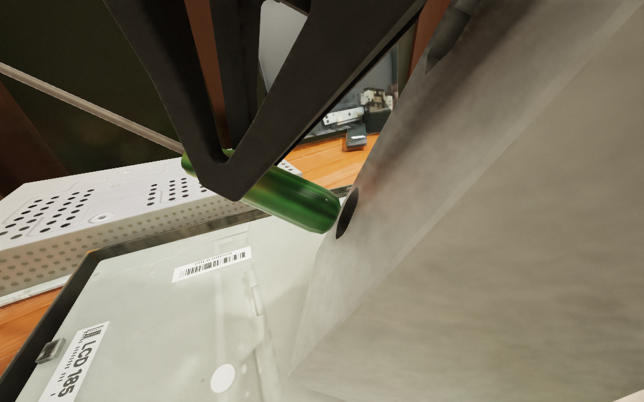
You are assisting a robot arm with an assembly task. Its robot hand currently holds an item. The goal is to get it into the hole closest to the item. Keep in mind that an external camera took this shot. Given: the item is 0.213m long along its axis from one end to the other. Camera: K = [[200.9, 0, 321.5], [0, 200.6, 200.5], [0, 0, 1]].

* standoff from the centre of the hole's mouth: 2 mm
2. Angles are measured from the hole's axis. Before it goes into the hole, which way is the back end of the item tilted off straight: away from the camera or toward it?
The back end is tilted 5° away from the camera.
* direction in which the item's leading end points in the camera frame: [0.91, 0.41, -0.01]
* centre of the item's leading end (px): (337, 218)
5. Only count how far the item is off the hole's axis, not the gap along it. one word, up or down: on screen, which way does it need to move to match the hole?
up
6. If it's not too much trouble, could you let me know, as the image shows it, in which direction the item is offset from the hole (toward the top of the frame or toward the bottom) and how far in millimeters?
Toward the bottom of the frame, 4 mm
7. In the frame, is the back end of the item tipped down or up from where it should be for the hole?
up
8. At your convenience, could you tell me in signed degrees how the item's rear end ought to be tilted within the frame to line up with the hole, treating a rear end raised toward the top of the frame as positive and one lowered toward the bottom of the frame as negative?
-2°
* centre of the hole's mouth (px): (346, 212)
